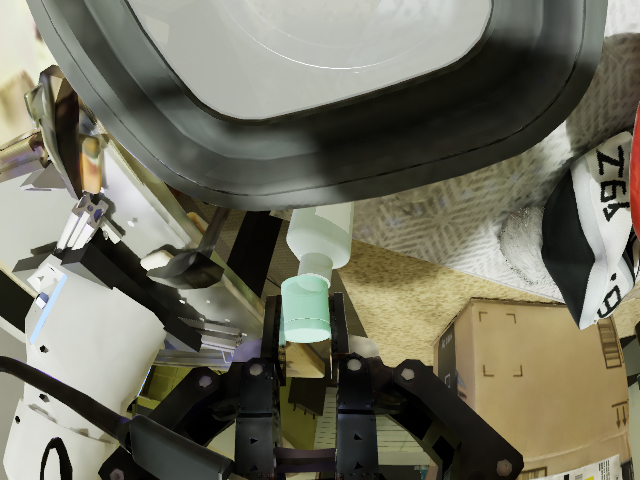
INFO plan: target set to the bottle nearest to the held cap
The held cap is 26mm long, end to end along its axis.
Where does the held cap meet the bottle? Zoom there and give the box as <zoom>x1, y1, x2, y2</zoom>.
<zoom>250, 220, 410, 380</zoom>
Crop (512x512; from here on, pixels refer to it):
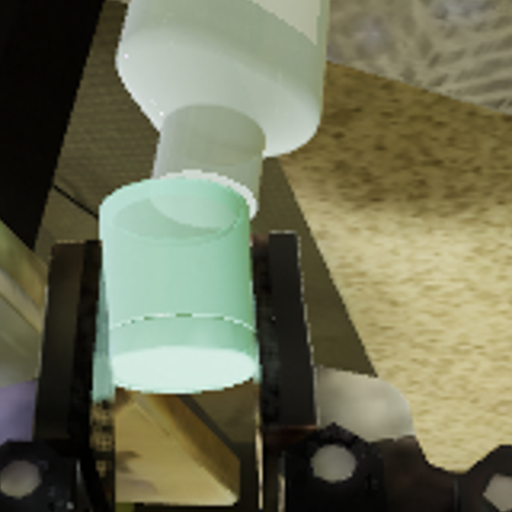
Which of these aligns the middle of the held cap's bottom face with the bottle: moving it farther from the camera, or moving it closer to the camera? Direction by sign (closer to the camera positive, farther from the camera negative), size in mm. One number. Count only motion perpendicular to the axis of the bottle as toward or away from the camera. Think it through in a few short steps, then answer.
Leading end at (174, 210), bottle at (202, 200)
Gap along the axis ≈ 7.5 mm
Pushed straight on, it lands at (181, 169)
Its miss has a component of 27.5 px closer to the camera
Scale that way ≈ 3.33 px/mm
Offset = 27.5 / 3.33 = 8.3 mm
So: -8.3
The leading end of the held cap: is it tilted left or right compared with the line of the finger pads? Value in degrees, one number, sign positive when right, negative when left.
0
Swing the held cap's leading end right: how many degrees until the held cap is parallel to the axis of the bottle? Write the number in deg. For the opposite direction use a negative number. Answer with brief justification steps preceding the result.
Leading end at (174, 210)
20 mm back along its center line: (178, 336)
If it were straight, that would be at (152, 330)
The difference has a component of 26.2 px right
At about 7.07 px/mm, that's 26.2 / 7.07 = 3.7 mm
Its back end leans asin(3.7 / 20) = 11° that way, so its leading end points left
So: +11
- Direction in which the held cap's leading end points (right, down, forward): [-0.05, -0.83, 0.55]
